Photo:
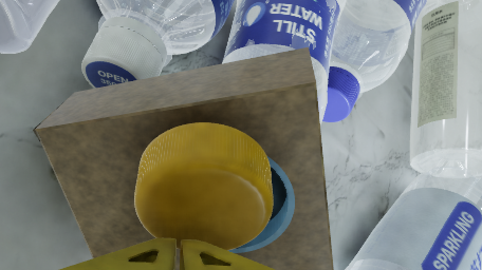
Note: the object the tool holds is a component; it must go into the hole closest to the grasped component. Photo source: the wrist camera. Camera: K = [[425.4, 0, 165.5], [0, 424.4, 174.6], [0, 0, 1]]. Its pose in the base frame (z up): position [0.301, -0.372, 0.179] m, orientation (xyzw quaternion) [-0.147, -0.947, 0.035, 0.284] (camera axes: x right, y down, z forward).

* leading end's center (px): x=203, y=175
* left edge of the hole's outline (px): x=165, y=189
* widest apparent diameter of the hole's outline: 123 px
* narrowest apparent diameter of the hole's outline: 99 px
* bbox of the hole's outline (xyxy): [165, 149, 287, 248]
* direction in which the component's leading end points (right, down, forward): [0.09, -0.67, 0.74]
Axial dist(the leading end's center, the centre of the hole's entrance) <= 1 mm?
no
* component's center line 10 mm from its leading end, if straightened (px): x=197, y=200
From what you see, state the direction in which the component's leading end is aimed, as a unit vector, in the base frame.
[-0.65, -0.60, -0.47]
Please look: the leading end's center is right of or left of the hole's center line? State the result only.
left
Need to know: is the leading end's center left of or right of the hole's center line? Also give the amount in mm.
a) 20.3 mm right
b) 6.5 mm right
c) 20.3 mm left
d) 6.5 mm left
d
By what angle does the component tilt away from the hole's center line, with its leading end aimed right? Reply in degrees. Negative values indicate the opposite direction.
-8
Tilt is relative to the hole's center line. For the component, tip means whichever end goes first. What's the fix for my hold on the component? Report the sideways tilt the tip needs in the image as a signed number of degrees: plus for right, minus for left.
8°
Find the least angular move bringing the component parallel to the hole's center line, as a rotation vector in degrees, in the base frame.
[6, 2, -10]
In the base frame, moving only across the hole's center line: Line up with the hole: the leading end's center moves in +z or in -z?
-z
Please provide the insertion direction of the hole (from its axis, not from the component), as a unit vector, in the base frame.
[-0.76, -0.42, -0.50]
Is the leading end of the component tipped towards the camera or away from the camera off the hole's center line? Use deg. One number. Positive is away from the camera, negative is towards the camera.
-9
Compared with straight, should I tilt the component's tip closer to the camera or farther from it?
Farther from the camera.
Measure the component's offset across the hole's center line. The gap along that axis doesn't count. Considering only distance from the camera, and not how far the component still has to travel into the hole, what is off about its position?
It is too close to the camera
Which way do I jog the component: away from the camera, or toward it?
away
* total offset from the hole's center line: 15.0 mm
